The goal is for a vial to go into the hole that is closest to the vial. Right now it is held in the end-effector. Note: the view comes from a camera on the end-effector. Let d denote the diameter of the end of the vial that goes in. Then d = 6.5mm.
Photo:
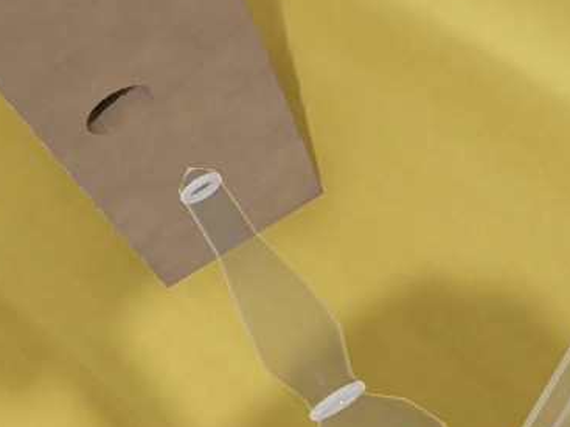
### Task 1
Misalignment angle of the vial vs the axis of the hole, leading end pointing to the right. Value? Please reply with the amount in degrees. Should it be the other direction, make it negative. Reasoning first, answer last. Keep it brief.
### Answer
Leading end at [188, 168]
30 mm back along its center line: [327, 385]
If it were straight, that would be at [319, 385]
The difference has a component of 7.2 px to the right
At about 9.34 px/mm, that's 7.2 / 9.34 = 0.8 mm
Its rear end leans asin(0.8 / 30) = 2° that way, so its leading end points to the left
=> -2

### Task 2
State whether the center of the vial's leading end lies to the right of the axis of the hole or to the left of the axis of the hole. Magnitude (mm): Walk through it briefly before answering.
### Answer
Leading end at [188, 168], hole at [120, 110]
Gap along the axis ≈ 9.7 mm
Pushed straight in, it lands at [149, 104]
Its miss has a component of 28.0 px to the right
Scale that way ≈ 8.52 px/mm
Offset = 28.0 / 8.52 = 3.3 mm
=> Right, 3.3 mm

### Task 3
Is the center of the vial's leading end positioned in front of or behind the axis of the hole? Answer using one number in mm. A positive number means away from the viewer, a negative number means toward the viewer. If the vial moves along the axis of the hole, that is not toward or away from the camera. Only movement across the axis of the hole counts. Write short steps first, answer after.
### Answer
Leading end at [188, 168], hole at [120, 110]
Gap along the axis ≈ 9.7 mm
Pushed straight in, it lands at [149, 104]
Its miss has a component of 9.7 px away from the viewer
Scale that way ≈ 4.17 px/mm
Offset = 9.7 / 4.17 = 2.3 mm
=> 2.3

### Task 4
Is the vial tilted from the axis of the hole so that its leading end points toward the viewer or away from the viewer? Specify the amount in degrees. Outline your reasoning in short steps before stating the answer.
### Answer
If it were straight, the vial would be seen about 64° from end-on
It's seen about 68° from end-on
Its rear end leans 68 - 64 = 4° away from the viewer, so its leading end points toward the viewer
=> Toward, 4°

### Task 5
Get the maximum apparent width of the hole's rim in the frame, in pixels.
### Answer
76 px

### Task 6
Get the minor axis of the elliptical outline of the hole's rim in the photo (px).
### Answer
37 px

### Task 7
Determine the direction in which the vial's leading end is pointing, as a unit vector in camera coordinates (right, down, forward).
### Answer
[-0.52, -0.78, 0.34]

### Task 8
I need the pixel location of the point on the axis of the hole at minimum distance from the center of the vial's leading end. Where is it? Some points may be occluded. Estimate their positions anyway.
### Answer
[158, 175]
